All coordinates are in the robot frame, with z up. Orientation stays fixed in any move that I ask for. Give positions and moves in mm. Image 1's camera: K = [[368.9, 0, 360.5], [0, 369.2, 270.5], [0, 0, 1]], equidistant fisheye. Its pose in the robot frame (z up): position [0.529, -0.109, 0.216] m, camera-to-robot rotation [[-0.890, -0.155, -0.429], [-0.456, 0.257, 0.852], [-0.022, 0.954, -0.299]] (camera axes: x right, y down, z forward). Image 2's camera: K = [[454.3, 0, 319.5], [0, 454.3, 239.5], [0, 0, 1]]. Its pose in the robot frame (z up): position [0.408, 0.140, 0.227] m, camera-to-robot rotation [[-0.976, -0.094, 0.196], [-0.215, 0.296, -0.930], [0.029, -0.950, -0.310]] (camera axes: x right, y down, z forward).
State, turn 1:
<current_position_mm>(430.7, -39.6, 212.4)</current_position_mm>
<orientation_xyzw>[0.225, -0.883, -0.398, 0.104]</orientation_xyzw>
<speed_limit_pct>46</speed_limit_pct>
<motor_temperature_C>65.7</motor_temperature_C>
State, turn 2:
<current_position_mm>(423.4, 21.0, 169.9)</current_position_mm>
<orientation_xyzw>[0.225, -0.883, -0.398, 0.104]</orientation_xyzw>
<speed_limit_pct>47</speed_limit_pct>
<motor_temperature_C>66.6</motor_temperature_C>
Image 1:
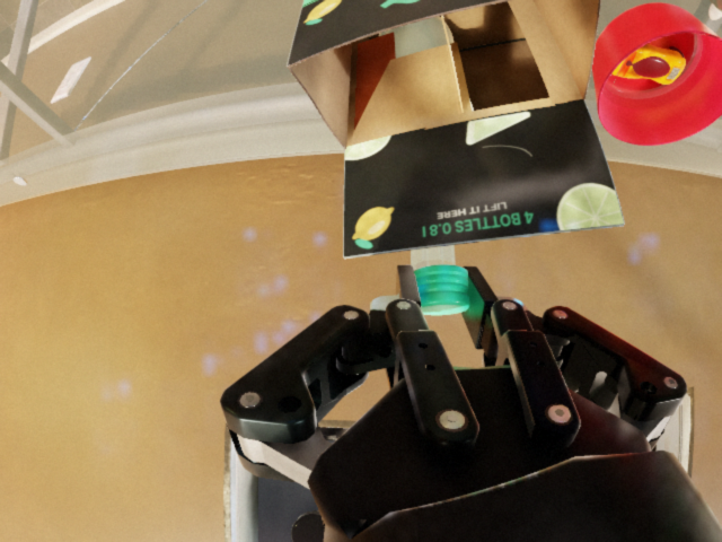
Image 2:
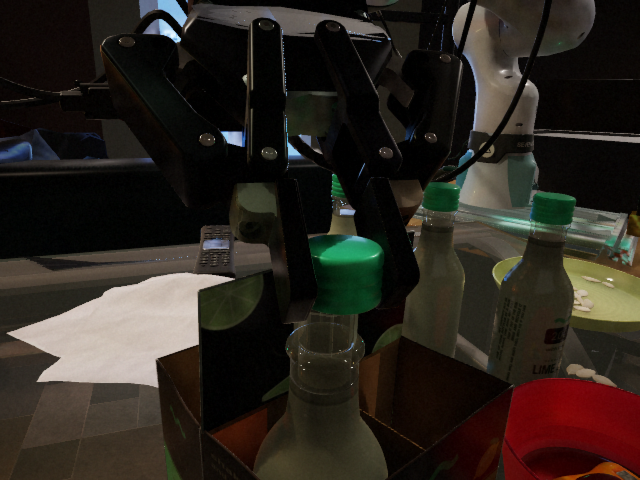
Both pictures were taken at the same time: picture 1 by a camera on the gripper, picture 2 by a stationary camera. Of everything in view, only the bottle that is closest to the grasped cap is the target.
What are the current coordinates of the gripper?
(423.4, 21.0, 169.9)
